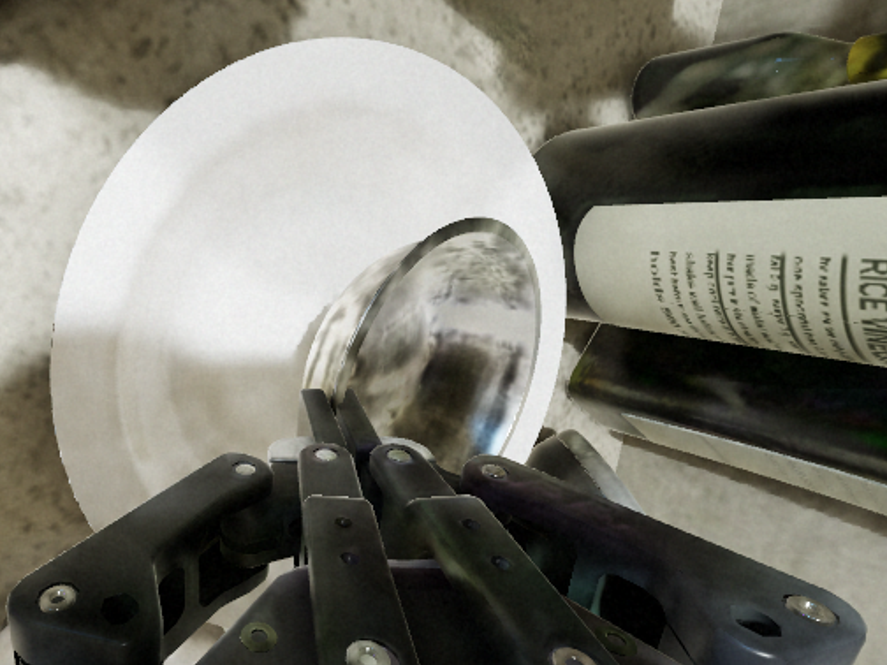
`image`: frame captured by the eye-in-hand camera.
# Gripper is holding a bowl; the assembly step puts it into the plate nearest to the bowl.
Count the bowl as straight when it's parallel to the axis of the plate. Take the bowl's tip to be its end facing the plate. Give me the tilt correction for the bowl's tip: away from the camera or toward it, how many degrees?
Away from the camera, 14°

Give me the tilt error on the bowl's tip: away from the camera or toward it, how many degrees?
Toward the camera, 14°
